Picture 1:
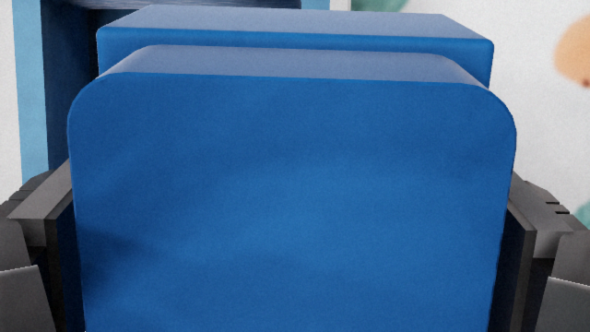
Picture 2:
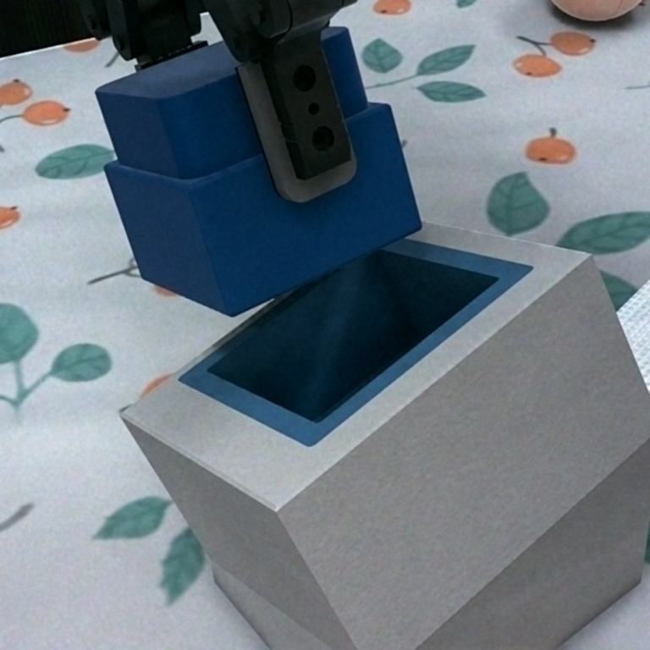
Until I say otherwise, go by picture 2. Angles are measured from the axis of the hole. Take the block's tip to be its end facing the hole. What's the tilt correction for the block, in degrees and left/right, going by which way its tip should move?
11° right

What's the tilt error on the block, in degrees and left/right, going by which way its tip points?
11° left

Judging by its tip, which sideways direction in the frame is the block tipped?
Left

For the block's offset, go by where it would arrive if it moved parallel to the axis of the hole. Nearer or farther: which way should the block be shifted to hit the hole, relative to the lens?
Nearer

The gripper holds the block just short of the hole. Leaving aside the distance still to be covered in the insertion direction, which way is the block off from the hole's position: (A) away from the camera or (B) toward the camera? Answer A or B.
A

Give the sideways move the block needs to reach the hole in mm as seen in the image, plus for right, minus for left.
+8 mm

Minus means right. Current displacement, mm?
8 mm

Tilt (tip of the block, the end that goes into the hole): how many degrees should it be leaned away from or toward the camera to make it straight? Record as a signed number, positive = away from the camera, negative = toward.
4°
